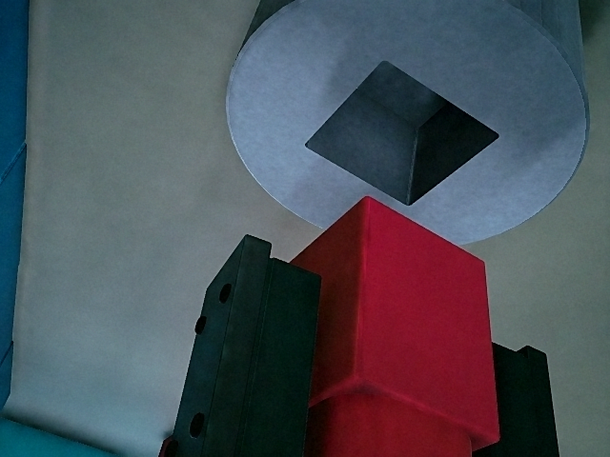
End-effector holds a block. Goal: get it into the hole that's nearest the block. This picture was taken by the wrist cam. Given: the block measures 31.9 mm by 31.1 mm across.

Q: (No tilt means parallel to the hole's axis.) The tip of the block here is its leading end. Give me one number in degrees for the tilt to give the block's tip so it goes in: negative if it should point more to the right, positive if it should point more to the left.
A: -5°
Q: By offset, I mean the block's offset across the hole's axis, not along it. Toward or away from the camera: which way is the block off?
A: Away from the camera
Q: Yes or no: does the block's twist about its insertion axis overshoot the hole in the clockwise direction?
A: Yes
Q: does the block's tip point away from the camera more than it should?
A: yes
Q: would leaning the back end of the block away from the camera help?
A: yes
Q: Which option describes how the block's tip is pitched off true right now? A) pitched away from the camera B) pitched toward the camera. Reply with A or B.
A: A
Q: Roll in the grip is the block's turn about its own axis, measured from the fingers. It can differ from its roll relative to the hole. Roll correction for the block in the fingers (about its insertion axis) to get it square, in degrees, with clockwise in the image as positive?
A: -7°
